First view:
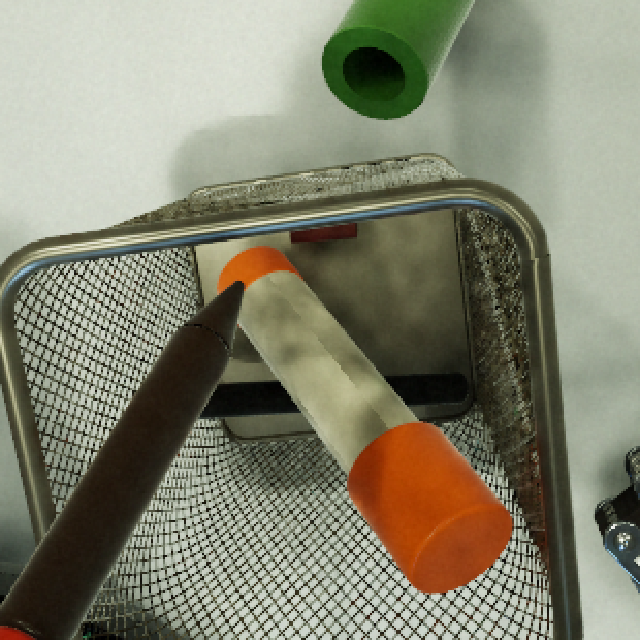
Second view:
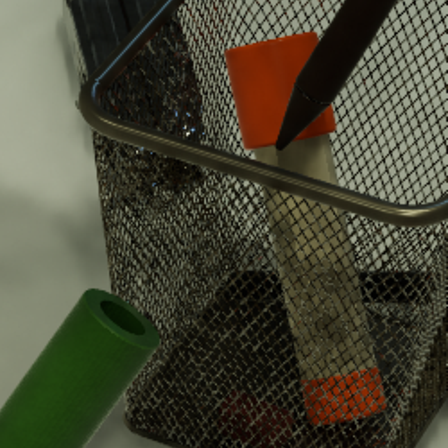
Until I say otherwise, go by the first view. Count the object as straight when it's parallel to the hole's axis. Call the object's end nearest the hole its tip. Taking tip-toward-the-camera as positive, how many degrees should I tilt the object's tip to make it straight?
6 degrees
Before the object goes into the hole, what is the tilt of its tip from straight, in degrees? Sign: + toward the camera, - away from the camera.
-6°
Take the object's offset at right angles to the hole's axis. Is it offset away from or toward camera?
Away
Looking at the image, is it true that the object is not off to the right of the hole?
Yes
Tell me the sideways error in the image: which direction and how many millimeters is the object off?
Left, 2.2 mm
